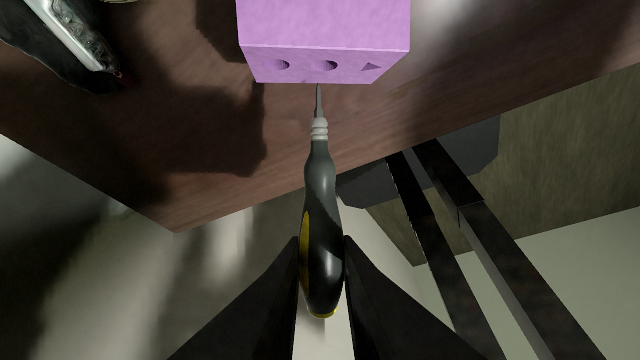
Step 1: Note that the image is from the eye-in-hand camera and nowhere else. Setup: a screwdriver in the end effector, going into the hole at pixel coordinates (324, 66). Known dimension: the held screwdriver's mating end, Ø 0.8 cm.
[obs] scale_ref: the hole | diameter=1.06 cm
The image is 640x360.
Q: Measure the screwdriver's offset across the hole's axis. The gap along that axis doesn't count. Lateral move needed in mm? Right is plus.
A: 2.9 mm
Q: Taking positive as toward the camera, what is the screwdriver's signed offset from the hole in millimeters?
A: -7.0 mm
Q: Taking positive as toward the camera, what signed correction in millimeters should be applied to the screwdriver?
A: +7.0 mm
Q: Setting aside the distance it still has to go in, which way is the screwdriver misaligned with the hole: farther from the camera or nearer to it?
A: Farther
